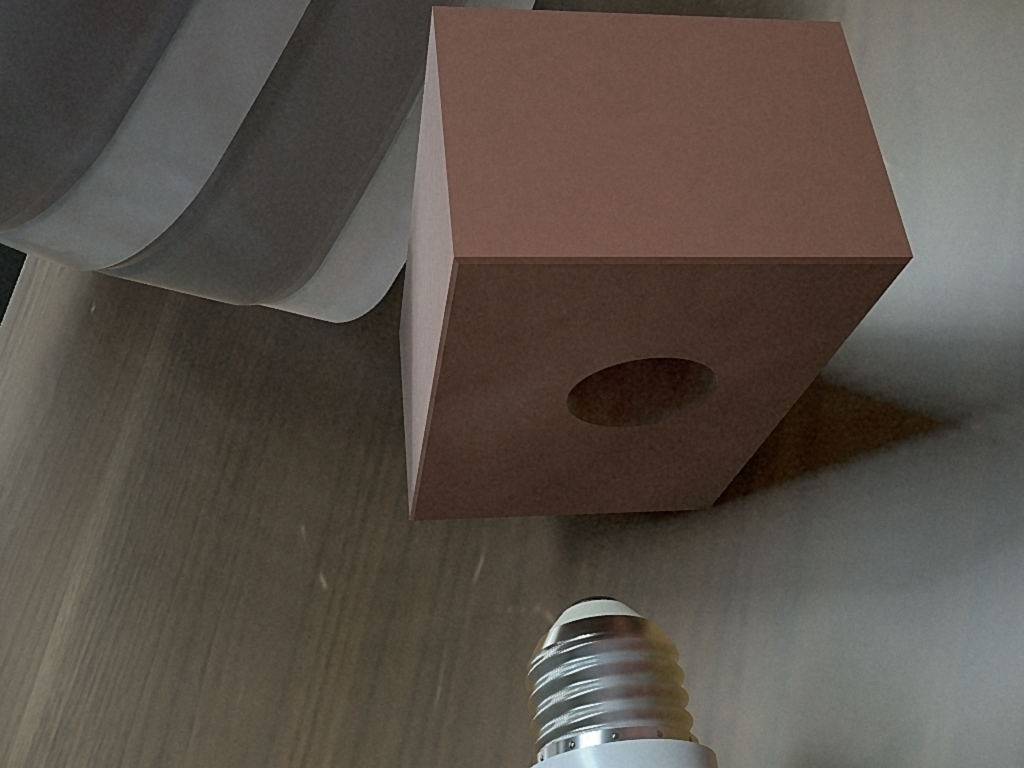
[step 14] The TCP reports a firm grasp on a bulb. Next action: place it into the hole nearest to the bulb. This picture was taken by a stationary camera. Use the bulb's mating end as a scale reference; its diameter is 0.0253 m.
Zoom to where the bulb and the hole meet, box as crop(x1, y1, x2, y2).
crop(240, 198, 810, 768)
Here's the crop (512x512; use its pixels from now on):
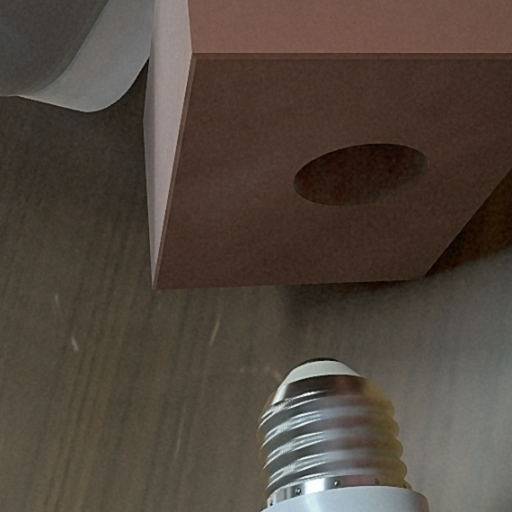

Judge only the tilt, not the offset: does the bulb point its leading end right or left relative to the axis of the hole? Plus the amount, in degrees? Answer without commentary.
1 degree left

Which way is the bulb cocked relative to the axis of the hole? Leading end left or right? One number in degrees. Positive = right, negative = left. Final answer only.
-1

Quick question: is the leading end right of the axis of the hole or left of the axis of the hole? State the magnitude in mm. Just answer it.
13.4 mm left

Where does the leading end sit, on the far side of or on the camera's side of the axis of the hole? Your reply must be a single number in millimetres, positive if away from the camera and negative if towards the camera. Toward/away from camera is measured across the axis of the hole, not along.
6.8

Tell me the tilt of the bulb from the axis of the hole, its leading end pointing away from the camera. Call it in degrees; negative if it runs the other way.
8

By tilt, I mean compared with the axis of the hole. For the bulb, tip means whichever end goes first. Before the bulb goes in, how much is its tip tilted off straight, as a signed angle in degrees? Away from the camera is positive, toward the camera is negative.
+8°
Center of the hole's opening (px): [361, 176]
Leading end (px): [317, 363]
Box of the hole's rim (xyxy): [293, 143, 429, 205]
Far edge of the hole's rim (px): [363, 204]
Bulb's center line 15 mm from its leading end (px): [328, 442]
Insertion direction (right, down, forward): [-0.09, -0.89, 0.45]
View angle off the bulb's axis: 66 degrees
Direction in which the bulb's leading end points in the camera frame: [-0.10, -0.81, 0.58]
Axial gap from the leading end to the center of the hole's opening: 33.6 mm
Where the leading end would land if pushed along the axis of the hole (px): [295, 200]
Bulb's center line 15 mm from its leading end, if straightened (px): [327, 445]
